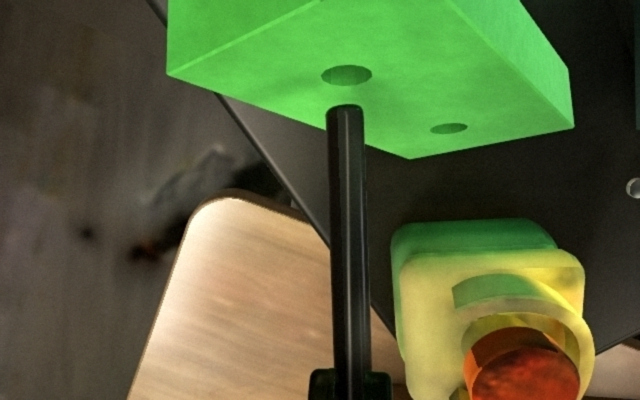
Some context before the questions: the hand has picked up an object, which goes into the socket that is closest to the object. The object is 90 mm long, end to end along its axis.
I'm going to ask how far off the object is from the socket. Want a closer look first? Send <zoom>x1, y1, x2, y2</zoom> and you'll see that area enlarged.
<zoom>220, 0, 440, 220</zoom>
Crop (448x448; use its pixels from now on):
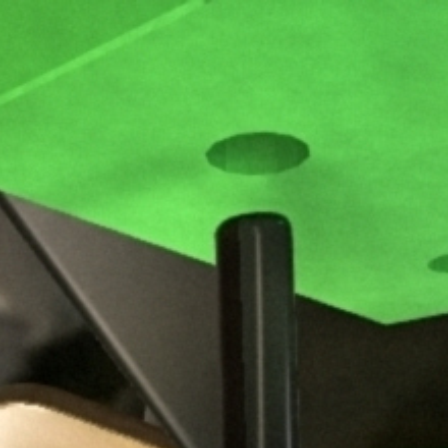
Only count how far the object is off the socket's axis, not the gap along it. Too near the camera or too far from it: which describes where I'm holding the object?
Too near the camera.
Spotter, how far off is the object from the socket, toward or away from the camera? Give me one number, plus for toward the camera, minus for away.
+2.9 mm
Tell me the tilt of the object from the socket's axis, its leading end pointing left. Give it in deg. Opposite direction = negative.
0
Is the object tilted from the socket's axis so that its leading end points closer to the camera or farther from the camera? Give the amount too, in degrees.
closer, 9°
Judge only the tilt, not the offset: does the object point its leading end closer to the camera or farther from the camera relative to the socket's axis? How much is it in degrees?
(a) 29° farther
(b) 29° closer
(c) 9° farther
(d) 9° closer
d
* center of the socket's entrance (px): [257, 154]
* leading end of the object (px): [253, 215]
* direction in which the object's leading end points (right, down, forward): [-0.04, -1.00, -0.01]
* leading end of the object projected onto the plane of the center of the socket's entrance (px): [251, 145]
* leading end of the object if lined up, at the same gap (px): [260, 223]
